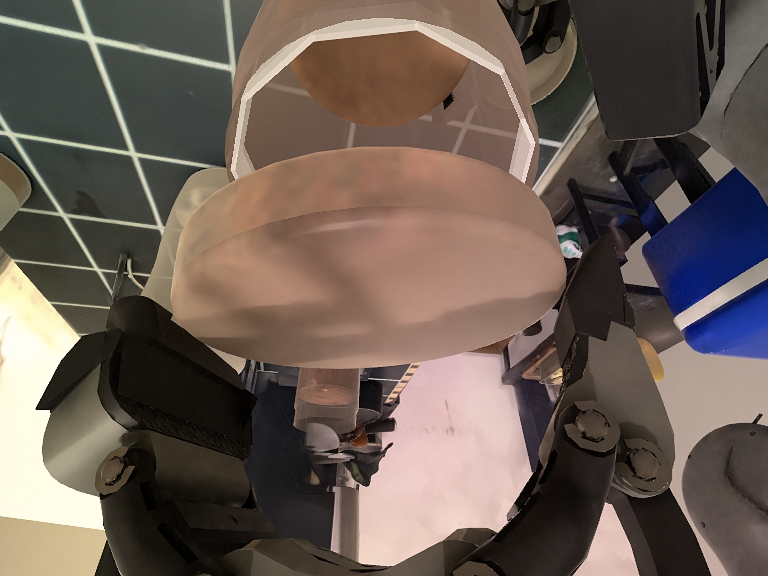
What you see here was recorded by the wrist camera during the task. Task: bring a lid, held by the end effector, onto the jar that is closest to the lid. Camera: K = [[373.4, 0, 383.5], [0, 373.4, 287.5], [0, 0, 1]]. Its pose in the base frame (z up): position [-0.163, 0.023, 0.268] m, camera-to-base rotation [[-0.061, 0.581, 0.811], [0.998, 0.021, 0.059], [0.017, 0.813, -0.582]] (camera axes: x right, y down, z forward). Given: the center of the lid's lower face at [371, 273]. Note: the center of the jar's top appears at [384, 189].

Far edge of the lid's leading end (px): [372, 328]
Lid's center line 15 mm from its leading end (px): [374, 317]
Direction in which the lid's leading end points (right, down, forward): [-0.08, -0.90, 0.42]
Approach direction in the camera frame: [-0.02, -0.81, 0.58]
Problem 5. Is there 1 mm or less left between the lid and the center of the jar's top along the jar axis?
No
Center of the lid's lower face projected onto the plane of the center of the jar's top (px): [371, 208]
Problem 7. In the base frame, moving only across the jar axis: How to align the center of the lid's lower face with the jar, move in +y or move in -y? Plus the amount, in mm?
+y, 4 mm
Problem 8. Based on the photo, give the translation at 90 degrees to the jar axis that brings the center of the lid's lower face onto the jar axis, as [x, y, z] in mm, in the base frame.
[-8.8, 4.2, 0.0]
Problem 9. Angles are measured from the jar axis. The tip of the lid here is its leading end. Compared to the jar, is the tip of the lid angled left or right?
Left.
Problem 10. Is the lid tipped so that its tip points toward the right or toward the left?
Its tip points toward the left.
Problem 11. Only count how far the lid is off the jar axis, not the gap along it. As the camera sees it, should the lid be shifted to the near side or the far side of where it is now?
the near side
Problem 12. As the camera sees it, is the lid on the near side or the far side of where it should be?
the far side
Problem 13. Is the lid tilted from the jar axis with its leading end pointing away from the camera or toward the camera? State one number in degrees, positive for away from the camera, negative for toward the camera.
-10
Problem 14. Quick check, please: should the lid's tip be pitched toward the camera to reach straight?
No
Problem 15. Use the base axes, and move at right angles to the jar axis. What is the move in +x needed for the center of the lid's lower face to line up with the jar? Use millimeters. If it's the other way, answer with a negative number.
-9
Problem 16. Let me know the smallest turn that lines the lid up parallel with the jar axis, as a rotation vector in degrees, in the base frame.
[4, -10, 0]
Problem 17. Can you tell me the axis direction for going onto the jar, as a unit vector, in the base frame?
[0.00, 0.00, -1.00]
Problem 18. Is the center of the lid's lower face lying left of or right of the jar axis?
Left
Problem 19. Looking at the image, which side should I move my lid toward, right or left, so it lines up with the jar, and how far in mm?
Right, 5 mm
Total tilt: 11 deg
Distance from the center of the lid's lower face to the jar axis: 10 mm
